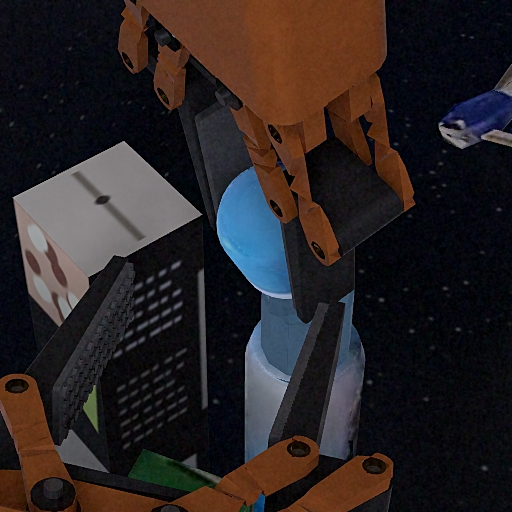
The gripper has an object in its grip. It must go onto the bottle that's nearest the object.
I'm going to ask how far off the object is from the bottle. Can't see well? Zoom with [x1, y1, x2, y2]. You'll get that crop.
[100, 160, 390, 450]
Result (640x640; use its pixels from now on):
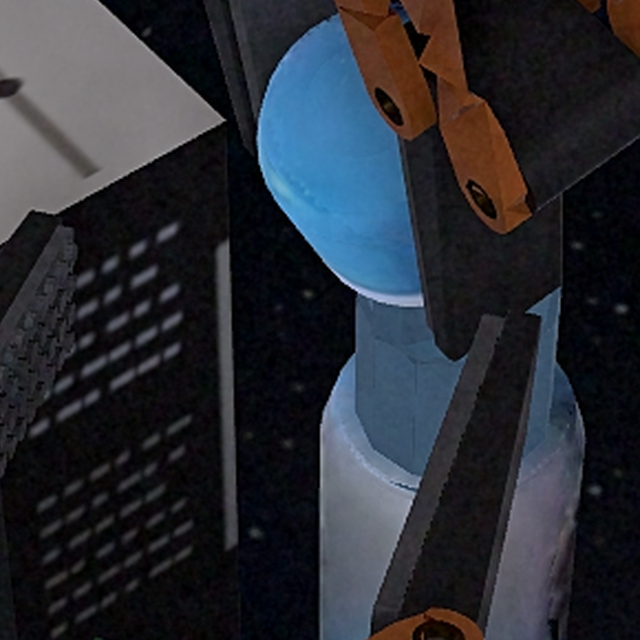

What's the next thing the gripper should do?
Swing the object's tail end 17.0° right and 19.8° farther from the camera, pivoting on its bottom. Shift the object 5.5 mm right and 6.7 mm farther from the camera. Then slide it straight on.

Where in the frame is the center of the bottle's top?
(459, 290)

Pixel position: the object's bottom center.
(428, 188)

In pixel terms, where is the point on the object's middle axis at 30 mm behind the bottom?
(369, 106)

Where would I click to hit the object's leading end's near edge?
(435, 305)

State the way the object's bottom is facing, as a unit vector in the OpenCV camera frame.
[0.30, 0.39, 0.87]

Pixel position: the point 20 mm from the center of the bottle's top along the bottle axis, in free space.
(463, 205)

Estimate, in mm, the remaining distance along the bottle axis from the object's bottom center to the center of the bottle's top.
30.6 mm

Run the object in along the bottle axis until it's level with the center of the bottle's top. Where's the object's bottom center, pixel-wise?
(423, 320)

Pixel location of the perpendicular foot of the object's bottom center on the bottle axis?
(465, 158)

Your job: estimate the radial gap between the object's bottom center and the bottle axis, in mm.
8.7 mm
